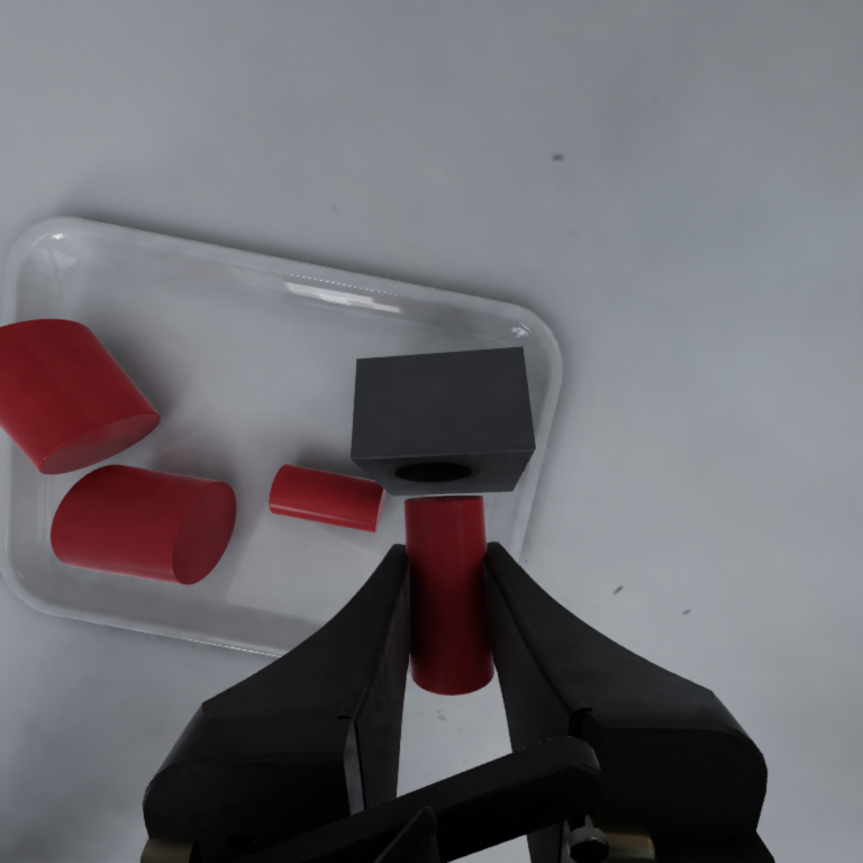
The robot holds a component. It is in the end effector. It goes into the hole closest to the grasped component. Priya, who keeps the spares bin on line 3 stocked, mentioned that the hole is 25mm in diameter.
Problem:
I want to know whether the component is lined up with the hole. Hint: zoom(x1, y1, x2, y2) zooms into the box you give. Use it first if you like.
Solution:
zoom(240, 370, 600, 730)
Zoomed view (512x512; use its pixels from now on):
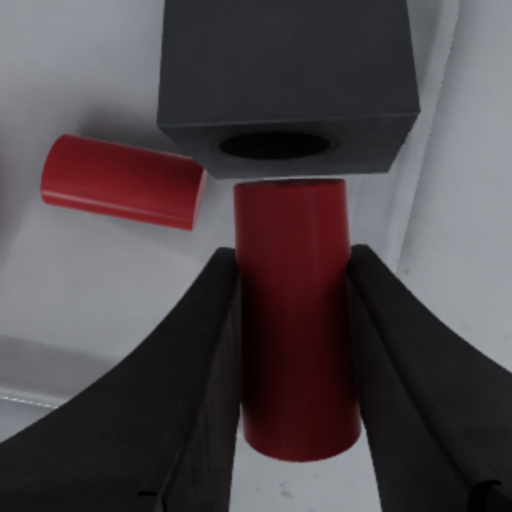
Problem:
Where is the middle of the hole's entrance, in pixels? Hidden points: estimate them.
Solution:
[274, 147]
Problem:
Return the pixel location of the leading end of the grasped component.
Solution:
[289, 181]
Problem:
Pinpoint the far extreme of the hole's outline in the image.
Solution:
[275, 159]
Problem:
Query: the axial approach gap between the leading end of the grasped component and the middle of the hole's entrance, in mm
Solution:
8.4 mm
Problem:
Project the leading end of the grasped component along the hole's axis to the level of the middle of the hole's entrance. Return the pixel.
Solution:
[288, 143]
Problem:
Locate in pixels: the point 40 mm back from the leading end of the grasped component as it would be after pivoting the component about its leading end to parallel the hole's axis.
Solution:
[296, 397]
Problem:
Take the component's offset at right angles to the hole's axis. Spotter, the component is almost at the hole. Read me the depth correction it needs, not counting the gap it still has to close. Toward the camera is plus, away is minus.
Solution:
-2.9 mm
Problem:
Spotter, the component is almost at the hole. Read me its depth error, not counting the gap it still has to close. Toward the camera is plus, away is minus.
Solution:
+2.9 mm
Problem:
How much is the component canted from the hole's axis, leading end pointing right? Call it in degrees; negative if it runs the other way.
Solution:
-1
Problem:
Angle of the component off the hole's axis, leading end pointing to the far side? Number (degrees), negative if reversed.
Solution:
-14
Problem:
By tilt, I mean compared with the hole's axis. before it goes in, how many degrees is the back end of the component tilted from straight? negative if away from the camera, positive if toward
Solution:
-14°
